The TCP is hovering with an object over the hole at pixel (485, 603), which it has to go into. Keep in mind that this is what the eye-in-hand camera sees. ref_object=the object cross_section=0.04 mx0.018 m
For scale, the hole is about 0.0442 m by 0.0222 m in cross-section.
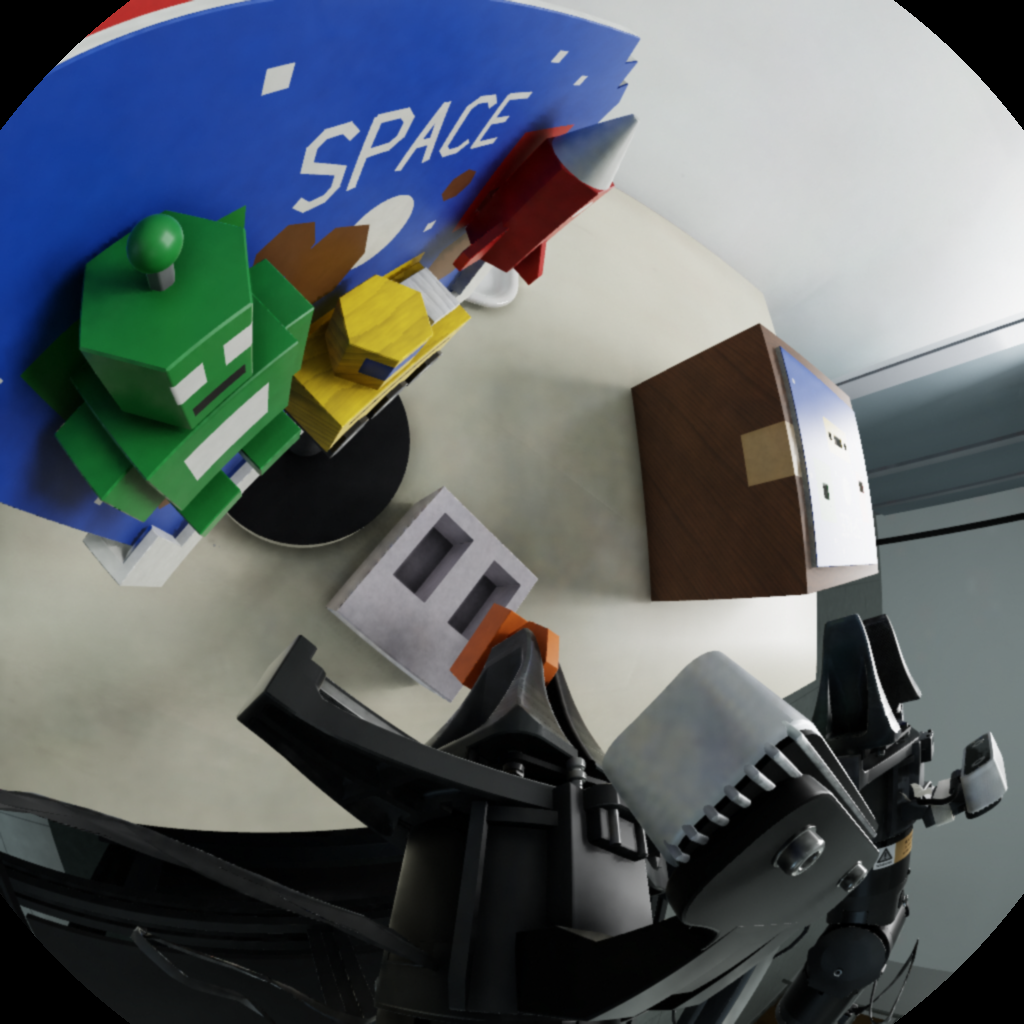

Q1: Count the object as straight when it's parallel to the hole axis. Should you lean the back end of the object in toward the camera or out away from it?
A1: away
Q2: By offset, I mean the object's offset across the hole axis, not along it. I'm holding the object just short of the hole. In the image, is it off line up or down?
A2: down
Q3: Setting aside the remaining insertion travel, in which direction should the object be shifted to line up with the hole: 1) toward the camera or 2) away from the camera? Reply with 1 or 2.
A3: 2
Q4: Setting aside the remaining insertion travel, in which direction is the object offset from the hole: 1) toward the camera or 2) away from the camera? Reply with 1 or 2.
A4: 1
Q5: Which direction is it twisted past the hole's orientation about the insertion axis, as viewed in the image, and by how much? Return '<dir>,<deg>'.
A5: counterclockwise,7
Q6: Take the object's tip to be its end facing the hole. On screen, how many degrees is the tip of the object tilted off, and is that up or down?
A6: 9°, up
